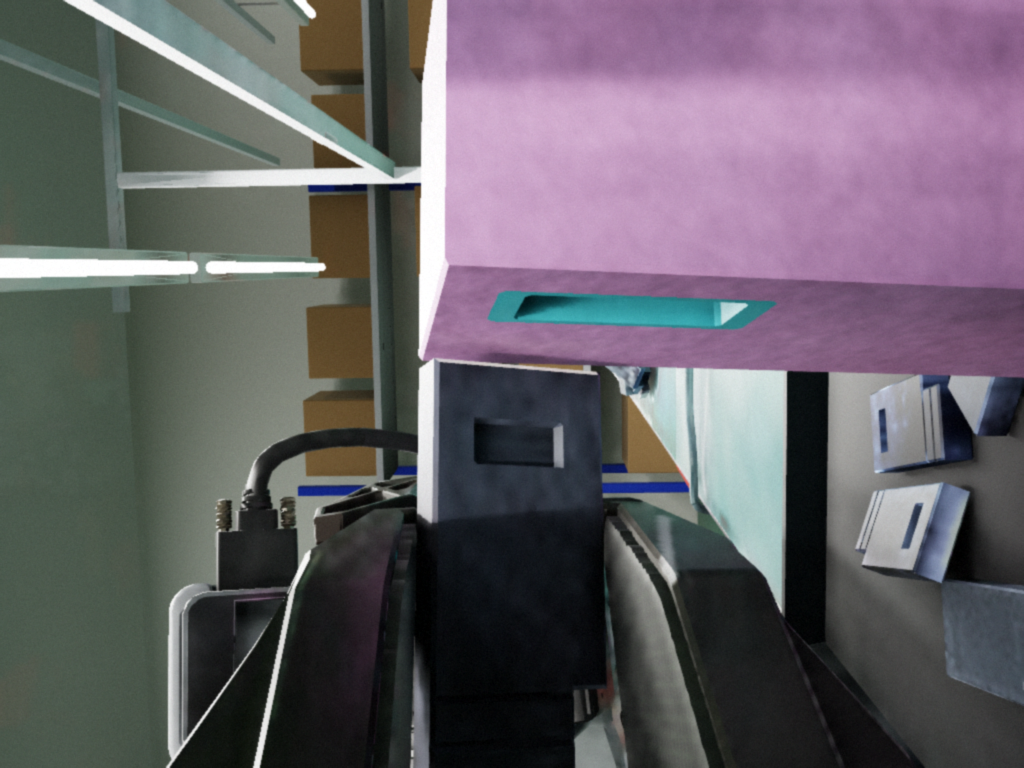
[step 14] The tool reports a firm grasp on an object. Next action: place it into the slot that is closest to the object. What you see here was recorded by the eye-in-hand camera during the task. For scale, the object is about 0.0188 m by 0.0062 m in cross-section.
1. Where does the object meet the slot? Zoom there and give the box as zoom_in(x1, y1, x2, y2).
zoom_in(160, 120, 790, 750)
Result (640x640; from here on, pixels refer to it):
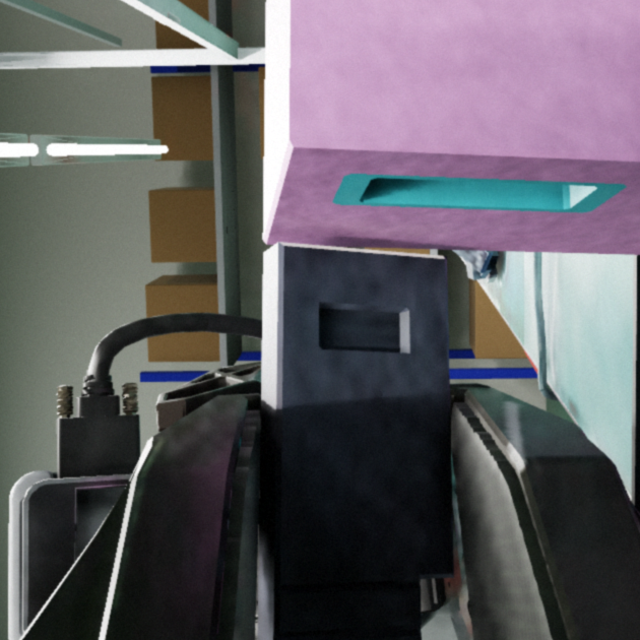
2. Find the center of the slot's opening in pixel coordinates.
[475, 194]
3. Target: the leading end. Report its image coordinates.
[355, 254]
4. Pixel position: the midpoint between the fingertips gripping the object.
[360, 418]
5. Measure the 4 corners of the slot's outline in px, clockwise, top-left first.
[372, 177], [600, 186], [568, 209], [358, 202]
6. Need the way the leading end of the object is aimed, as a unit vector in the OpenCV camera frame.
[0.00, -0.98, 0.20]
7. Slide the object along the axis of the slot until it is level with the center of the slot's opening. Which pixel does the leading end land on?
[355, 233]
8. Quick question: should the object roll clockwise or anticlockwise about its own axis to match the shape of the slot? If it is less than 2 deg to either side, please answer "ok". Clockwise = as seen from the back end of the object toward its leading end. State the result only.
Anticlockwise
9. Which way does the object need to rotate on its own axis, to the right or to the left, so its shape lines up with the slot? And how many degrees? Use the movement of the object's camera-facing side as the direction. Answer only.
13 deg left
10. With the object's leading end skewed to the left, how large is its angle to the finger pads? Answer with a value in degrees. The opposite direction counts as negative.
+1
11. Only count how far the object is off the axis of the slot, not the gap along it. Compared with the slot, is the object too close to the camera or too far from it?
Too far
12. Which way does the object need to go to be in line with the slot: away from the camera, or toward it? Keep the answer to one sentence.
It needs to go toward the camera.
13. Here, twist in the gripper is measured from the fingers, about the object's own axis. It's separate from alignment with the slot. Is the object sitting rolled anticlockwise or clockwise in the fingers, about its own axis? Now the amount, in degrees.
18 deg clockwise
